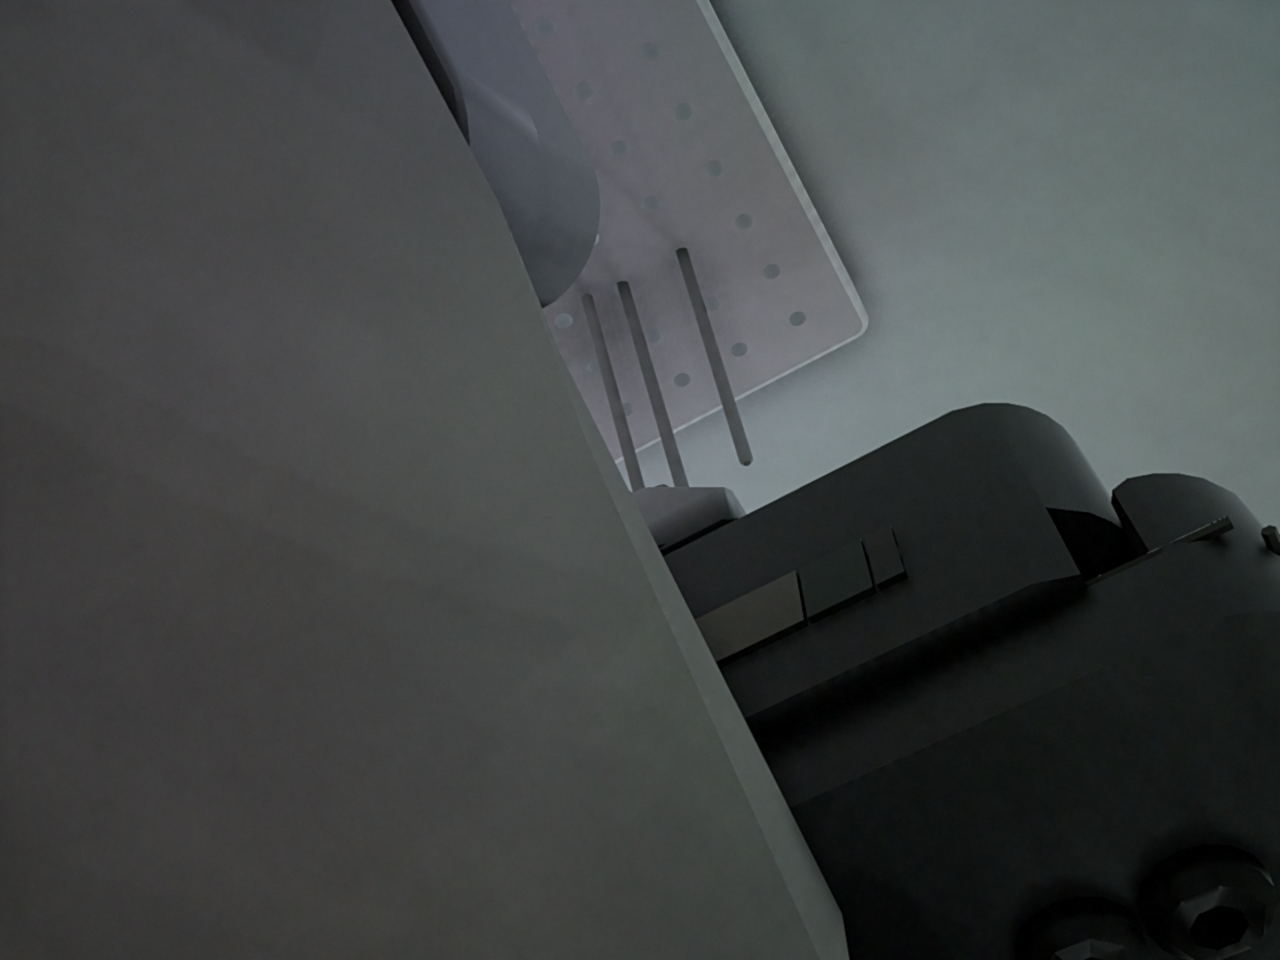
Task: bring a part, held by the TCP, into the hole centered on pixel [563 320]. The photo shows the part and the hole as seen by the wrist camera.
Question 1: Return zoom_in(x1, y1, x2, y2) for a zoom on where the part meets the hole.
zoom_in(480, 240, 700, 460)
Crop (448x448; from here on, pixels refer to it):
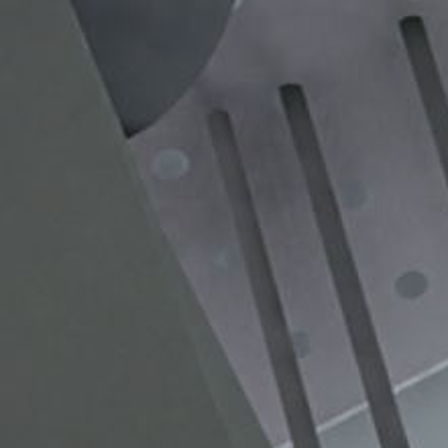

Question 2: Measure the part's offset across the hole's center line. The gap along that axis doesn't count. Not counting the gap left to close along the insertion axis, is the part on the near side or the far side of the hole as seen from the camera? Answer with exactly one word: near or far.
near

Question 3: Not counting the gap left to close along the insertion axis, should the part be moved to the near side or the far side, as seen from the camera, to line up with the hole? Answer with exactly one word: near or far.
far

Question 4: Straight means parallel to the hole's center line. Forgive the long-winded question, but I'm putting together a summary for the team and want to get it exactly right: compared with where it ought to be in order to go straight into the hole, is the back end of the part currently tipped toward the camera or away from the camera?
Away

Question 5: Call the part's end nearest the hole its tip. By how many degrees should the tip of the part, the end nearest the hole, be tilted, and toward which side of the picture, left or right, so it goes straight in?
2° to the right

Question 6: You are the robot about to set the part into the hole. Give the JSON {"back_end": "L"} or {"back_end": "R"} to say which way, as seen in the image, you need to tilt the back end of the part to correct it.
{"back_end": "L"}

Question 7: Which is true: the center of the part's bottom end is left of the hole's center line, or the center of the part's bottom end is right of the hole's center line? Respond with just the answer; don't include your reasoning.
right

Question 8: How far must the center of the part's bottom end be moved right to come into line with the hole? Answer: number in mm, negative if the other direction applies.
-3.9
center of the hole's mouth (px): (170, 164)
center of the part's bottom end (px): (216, 112)
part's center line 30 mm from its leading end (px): (296, 410)
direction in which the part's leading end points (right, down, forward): [-0.20, -0.72, 0.67]

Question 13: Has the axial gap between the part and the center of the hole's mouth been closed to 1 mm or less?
yes
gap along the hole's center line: 0.6 mm
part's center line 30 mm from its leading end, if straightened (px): (270, 373)
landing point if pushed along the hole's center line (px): (215, 108)
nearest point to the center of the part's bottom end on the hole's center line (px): (170, 169)
